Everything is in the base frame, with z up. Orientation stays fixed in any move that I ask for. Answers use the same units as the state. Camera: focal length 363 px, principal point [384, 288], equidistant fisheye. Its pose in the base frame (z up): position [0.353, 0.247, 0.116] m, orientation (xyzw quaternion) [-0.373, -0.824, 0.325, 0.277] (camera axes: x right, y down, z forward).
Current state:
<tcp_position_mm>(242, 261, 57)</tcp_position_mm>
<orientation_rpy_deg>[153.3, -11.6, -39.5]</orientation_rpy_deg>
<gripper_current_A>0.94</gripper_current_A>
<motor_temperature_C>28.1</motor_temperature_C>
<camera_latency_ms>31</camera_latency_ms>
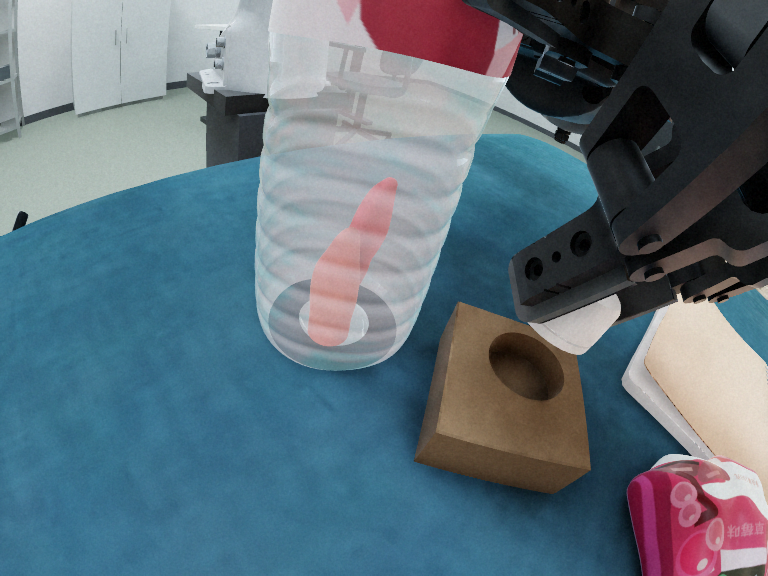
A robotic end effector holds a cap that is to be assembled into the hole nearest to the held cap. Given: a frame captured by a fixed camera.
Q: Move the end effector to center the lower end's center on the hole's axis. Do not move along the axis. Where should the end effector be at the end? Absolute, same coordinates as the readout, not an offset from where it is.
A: (243, 263, 57)
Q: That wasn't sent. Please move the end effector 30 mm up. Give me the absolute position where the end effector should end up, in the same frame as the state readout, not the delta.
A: (242, 261, 87)
